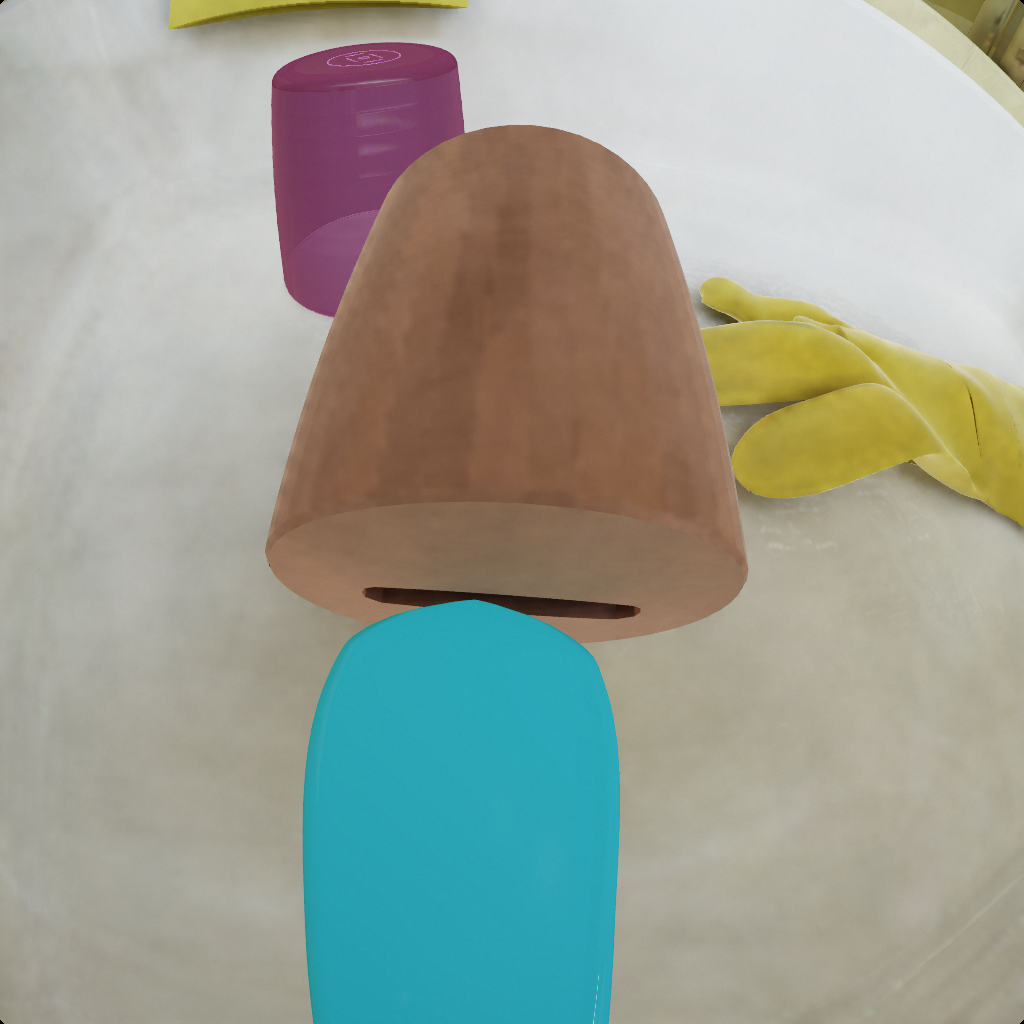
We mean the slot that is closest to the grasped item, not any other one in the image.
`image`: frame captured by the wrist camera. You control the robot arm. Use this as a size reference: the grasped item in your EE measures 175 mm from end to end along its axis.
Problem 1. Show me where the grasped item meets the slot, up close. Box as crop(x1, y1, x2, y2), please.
crop(130, 434, 720, 1024)
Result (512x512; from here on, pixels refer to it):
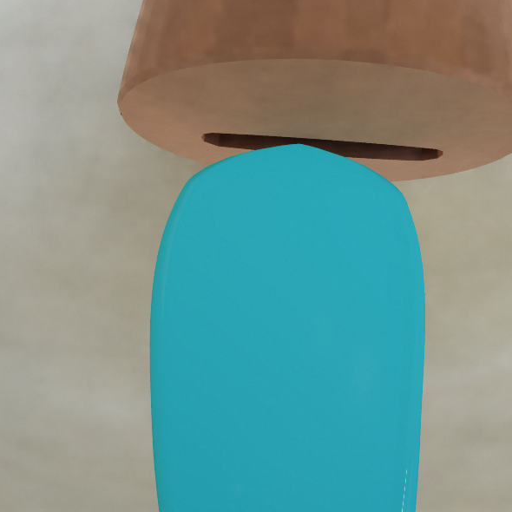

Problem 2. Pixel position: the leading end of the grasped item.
(296, 153)

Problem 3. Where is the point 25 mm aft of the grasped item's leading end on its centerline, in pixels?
(291, 393)

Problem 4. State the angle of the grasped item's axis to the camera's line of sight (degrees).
60.7°

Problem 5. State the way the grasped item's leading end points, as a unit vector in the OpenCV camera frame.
[-0.01, -0.76, 0.65]

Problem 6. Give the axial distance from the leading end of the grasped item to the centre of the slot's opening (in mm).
0.9 mm

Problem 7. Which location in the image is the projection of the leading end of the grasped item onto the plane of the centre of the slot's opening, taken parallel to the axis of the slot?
(297, 145)

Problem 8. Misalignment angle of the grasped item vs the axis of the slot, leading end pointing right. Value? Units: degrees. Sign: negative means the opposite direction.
-2.0

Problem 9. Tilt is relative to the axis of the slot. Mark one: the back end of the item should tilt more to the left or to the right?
left

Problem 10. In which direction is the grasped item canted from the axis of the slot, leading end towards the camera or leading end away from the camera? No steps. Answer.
Away

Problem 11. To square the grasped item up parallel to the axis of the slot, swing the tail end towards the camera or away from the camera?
Away
